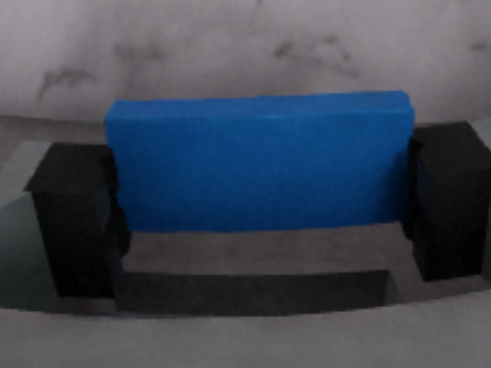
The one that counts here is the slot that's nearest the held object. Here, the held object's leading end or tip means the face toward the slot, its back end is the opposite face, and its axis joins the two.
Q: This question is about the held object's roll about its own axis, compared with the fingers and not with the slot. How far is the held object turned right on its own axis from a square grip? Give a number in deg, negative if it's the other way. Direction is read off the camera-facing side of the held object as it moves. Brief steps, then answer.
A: Across its leading end, its midline runs from (127, 219) to (404, 209)
Square in the fingers, that would run from (126, 221) to (404, 207)
So it's rolled about 2° left
=> -2
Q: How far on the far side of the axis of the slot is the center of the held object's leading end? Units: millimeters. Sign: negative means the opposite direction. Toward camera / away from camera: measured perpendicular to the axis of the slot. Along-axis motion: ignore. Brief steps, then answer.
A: Leading end at (265, 219), slot at (252, 294)
Gap along the axis ≈ 12.9 mm
Pushed straight in, it lands at (264, 281)
Its miss has a component of 14.2 px to the far side
Scale that way ≈ 3.87 px/mm
Offset = 14.2 / 3.87 = 3.7 mm
=> 3.7
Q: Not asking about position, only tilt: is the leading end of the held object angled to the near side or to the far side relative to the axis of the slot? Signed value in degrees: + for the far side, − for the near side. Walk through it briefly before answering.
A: If it were straight, the held object would be seen about 55° from end-on
It's seen about 54° from end-on
Its back end leans 55 - 54 = 1° to the near side, so its leading end points to the far side
=> 1
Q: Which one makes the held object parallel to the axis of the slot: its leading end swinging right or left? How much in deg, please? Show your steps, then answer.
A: Leading end at (265, 219)
10 mm back along its center line: (261, 165)
If it were straight, that would be at (266, 164)
The difference has a component of 4.5 px left
At about 6.85 px/mm, that's 4.5 / 6.85 = 0.7 mm
Its back end leans asin(0.7 / 10) = 4° that way, so its leading end points right
=> left, 4 deg
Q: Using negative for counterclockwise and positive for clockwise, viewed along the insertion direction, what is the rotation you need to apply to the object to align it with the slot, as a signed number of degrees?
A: -2°
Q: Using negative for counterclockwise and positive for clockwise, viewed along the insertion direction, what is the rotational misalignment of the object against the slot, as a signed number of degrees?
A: +2°
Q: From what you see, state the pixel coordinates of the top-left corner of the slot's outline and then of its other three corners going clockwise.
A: (110, 269), (390, 268), (405, 307), (99, 309)
